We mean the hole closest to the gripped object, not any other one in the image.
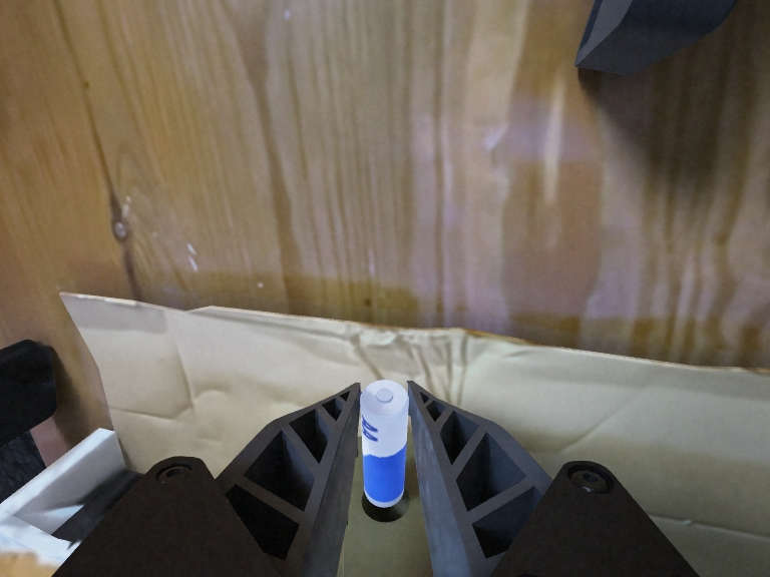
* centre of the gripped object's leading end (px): (384, 488)
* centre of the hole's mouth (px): (385, 499)
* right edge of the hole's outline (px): (410, 499)
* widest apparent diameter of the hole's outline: 49 px
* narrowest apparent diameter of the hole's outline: 42 px
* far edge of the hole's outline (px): (385, 480)
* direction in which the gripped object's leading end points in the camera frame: [0.00, 0.84, 0.55]
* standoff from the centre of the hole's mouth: 5.5 mm
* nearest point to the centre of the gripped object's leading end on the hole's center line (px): (385, 488)
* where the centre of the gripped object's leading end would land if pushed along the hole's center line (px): (384, 499)

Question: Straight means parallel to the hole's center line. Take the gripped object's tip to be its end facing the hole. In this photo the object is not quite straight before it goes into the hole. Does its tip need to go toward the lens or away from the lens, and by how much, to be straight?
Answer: Toward the lens, 13°

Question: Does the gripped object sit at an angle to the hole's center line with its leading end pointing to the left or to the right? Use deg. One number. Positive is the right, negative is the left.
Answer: -1
